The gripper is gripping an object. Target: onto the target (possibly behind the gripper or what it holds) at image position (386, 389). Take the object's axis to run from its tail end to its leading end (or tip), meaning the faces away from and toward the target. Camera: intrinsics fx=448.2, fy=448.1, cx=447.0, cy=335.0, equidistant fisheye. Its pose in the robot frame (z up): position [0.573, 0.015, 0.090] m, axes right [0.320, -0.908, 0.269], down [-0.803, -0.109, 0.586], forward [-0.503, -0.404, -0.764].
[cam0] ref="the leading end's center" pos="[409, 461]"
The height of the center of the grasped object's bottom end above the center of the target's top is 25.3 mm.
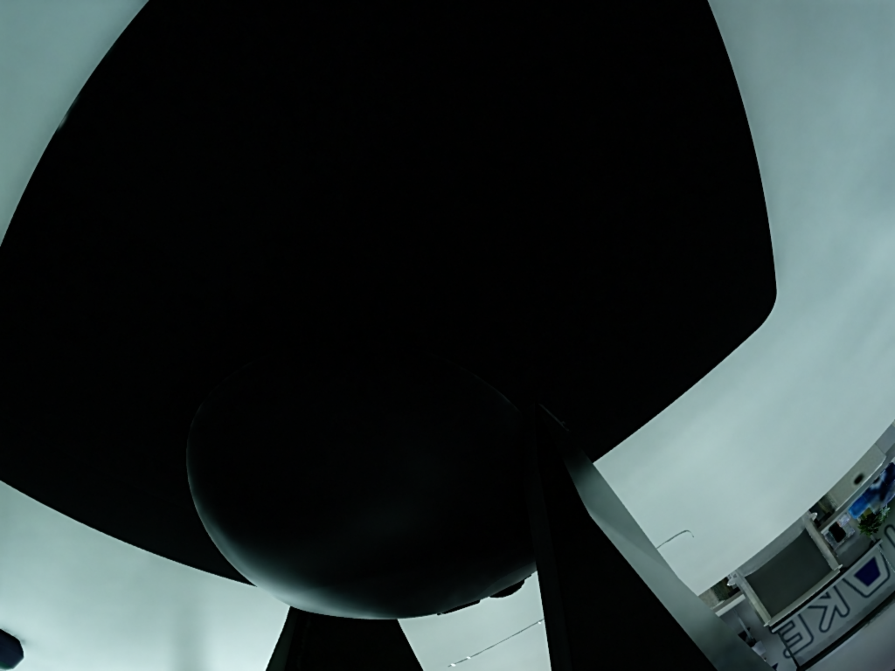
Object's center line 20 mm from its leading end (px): [422, 542]
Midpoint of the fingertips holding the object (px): [447, 508]
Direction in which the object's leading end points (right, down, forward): [-0.18, -0.71, 0.68]
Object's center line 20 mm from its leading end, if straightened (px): [430, 535]
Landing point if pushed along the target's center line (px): [389, 387]

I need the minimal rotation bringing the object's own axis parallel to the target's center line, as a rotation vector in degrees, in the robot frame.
[2, 10, 0]

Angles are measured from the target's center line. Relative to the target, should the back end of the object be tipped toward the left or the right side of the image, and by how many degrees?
Toward the right side, 6 degrees

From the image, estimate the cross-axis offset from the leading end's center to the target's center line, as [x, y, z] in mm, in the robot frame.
[-0.8, 0.7, 0.0]

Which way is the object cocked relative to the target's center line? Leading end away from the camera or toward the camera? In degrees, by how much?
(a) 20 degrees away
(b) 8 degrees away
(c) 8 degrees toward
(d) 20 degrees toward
c

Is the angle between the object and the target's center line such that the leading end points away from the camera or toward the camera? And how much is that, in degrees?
8 degrees toward

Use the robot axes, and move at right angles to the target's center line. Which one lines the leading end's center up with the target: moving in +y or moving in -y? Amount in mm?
0.7 mm +y

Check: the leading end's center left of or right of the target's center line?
Right

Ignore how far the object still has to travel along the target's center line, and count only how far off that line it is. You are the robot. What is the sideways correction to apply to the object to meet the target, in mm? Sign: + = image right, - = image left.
-1.0 mm
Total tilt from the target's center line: 10 degrees
